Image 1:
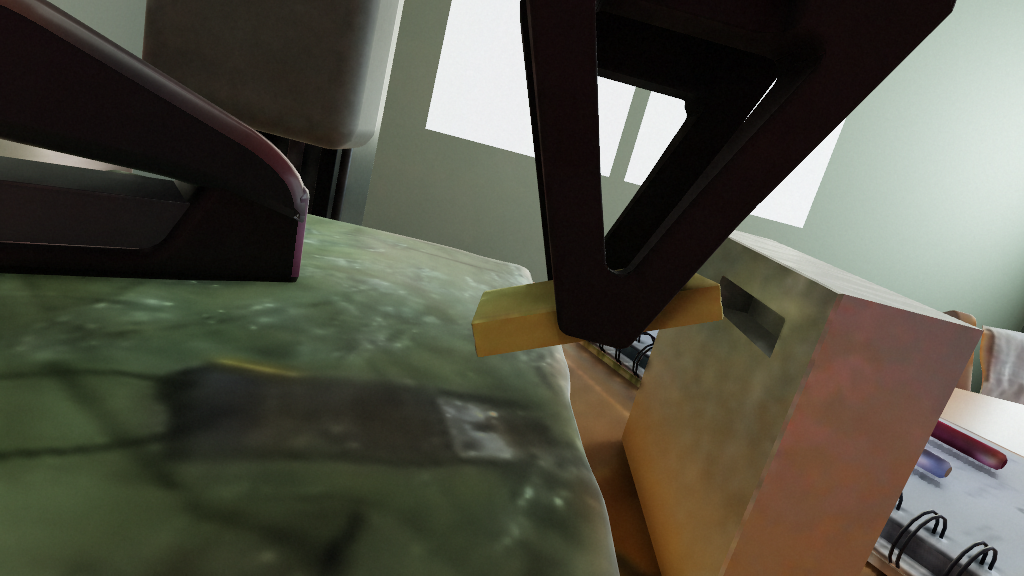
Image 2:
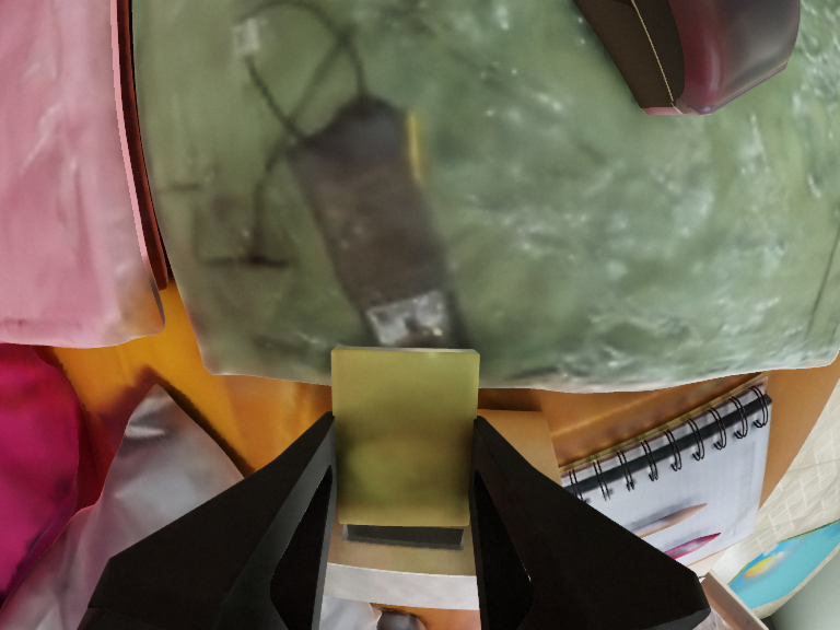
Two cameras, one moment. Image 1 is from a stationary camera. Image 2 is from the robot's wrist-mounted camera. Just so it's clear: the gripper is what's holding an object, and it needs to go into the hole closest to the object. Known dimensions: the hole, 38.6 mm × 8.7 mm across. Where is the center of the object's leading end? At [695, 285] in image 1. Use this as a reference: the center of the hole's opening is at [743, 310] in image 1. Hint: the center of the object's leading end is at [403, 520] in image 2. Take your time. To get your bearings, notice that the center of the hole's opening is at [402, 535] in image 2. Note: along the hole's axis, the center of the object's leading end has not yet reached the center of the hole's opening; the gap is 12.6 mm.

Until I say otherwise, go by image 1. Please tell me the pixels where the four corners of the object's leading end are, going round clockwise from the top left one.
[671, 259], [722, 282], [726, 319], [674, 287]
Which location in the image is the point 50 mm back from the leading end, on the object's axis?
[483, 317]
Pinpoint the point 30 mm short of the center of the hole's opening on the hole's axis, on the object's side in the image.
[619, 278]
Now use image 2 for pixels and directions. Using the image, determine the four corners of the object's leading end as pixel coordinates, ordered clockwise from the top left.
[341, 512], [465, 513], [469, 526], [337, 525]
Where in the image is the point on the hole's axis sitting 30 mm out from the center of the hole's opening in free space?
[404, 475]
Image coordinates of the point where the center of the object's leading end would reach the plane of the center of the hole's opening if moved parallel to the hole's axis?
[403, 543]
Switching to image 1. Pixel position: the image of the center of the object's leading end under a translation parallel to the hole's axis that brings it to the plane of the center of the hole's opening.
[747, 298]
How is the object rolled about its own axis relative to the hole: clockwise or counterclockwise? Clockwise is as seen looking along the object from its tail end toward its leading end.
Counterclockwise
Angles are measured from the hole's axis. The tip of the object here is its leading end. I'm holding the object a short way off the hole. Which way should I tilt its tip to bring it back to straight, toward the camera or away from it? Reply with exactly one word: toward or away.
away
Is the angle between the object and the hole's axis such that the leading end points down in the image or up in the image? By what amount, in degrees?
Up, 23.4°
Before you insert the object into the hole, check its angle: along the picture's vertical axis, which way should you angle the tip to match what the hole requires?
Down
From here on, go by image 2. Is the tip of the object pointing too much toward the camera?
Yes
